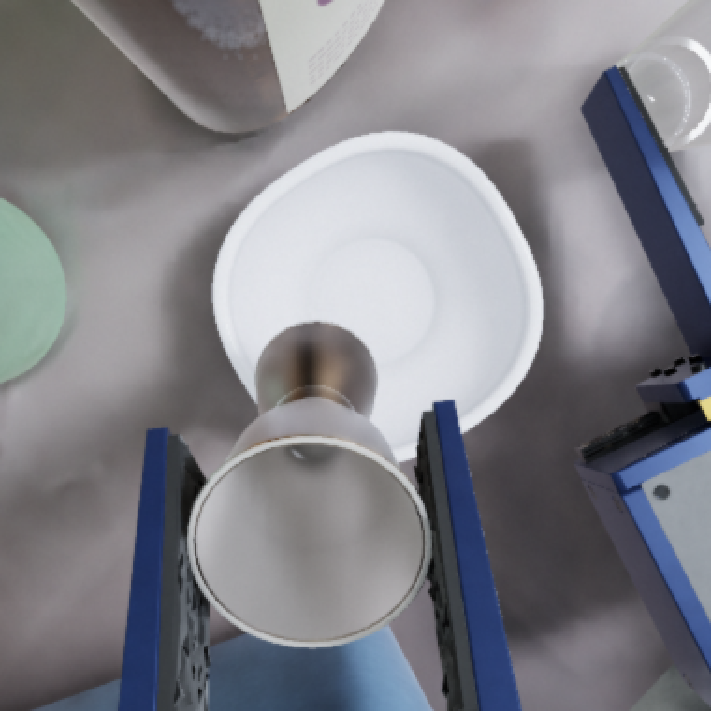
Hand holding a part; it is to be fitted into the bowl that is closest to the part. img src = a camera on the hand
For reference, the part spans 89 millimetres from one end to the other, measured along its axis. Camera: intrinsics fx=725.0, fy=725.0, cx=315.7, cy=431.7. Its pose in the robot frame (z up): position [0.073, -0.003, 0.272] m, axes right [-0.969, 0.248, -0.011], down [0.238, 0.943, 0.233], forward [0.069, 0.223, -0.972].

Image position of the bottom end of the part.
[316, 380]

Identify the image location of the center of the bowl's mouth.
[378, 308]

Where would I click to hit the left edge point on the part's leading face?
[254, 380]

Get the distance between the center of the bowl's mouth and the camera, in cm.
23.8 cm

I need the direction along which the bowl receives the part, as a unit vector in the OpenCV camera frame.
[0.01, -0.23, 0.97]

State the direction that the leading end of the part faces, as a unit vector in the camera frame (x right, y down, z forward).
[0.00, -0.40, 0.92]

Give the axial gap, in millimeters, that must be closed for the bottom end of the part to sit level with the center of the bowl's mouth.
Unclear when looking along the axis: probably 26 to 51 mm. A side view would settle it.

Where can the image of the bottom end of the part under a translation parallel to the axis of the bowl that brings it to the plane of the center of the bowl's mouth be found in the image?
[317, 364]

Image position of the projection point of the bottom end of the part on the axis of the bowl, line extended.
[386, 316]

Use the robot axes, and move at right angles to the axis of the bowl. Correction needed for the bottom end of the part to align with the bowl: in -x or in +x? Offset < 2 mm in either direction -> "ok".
-x

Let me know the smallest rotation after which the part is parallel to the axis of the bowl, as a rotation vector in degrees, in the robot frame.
[10, -2, 0]

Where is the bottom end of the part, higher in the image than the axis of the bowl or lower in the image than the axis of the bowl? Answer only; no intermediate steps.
lower

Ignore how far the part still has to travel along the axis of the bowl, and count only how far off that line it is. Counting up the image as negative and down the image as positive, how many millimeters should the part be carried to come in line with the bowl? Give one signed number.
-18.1 mm

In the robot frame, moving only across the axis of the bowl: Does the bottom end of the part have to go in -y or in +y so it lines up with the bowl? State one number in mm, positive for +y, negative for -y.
-12.7

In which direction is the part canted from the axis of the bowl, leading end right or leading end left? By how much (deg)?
left, 1°

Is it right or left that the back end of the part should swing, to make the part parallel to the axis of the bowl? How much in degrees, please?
left, 1°

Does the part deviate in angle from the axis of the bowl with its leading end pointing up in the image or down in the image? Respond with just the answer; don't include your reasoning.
up

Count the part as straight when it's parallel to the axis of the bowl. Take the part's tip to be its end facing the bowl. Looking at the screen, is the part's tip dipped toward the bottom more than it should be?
No

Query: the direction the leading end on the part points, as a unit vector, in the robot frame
[-0.03, -0.17, -0.98]
